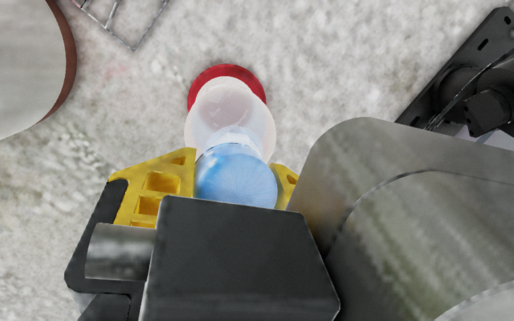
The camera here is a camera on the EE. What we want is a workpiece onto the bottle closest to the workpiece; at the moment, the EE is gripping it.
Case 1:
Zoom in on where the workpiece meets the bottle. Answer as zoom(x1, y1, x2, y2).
zoom(150, 80, 280, 210)
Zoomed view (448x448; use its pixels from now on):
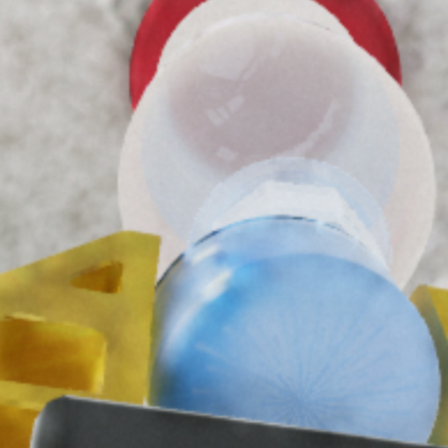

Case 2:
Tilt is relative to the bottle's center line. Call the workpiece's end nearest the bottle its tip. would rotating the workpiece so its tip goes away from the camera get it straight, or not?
no

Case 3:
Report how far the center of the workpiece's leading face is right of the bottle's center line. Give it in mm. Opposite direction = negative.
-3.6

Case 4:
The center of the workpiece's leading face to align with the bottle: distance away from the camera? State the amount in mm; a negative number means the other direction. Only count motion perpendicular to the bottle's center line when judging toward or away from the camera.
2.1

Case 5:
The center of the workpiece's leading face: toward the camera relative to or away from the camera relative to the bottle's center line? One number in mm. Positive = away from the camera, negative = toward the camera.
-2.1

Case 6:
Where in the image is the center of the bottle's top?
[296, 296]

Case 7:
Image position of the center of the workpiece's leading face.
[274, 345]

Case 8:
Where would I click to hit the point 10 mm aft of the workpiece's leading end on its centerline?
[287, 373]

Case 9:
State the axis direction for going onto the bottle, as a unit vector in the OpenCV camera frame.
[-0.11, -0.30, 0.95]

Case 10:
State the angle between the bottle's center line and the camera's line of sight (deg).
19

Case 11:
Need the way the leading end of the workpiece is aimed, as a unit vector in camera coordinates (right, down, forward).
[-0.22, -0.25, 0.94]

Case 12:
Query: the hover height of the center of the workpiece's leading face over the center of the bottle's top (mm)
23.6

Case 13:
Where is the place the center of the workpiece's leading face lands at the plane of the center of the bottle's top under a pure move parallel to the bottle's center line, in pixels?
[268, 285]

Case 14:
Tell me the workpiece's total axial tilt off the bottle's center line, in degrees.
7
